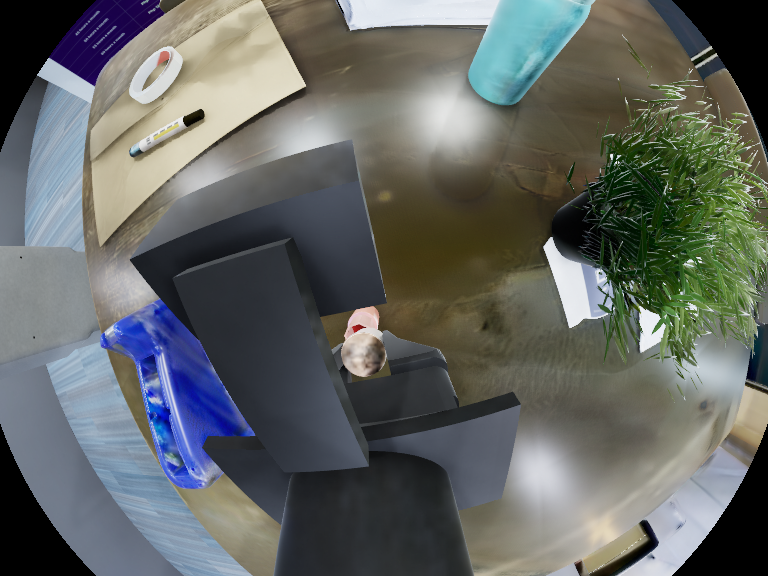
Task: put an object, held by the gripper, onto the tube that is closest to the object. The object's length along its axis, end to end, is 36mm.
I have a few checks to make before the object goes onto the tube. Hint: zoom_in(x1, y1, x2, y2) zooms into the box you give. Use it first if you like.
zoom_in(320, 290, 420, 390)
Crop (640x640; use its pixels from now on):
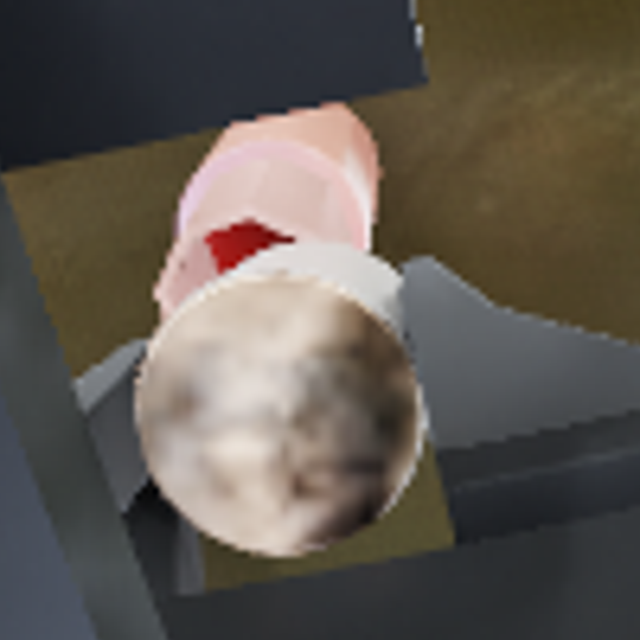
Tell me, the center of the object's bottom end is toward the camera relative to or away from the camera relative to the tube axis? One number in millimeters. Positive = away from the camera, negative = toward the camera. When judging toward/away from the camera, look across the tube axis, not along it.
+2.7
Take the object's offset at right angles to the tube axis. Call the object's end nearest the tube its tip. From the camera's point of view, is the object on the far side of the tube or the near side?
The far side
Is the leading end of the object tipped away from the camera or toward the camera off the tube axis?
away
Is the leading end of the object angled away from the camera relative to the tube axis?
yes
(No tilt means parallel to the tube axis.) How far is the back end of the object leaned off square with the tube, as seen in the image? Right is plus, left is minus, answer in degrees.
-4.5°
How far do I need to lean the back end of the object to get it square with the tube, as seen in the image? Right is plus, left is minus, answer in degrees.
4.5°
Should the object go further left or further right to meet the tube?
left
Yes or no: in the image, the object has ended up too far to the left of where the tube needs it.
No
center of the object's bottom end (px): (316,359)
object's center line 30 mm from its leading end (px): (284,404)
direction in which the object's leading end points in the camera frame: [0.05, 0.07, 1.00]
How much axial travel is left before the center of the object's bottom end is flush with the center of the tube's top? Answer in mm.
Can't tell exactly at this size: about 0 to 12 mm. A closer look would help.
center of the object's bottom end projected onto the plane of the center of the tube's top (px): (319,342)
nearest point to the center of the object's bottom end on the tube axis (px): (241,312)
